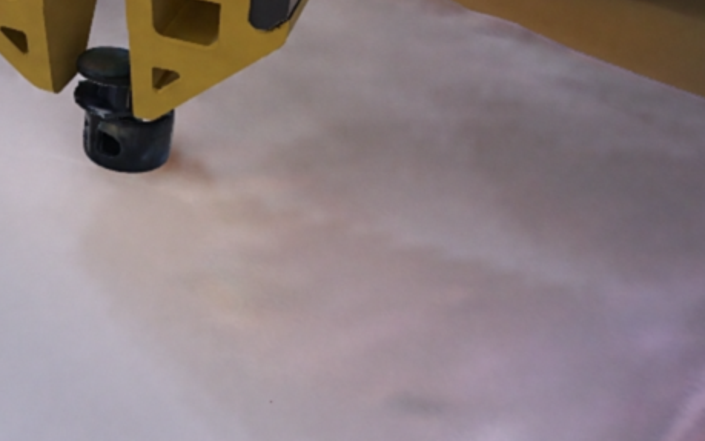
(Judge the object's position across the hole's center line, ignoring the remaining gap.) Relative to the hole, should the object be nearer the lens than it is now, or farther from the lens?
Farther
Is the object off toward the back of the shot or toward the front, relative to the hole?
Toward the front
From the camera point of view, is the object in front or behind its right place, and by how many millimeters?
In front, 1.3 mm
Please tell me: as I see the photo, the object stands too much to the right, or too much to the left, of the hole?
Too much to the left
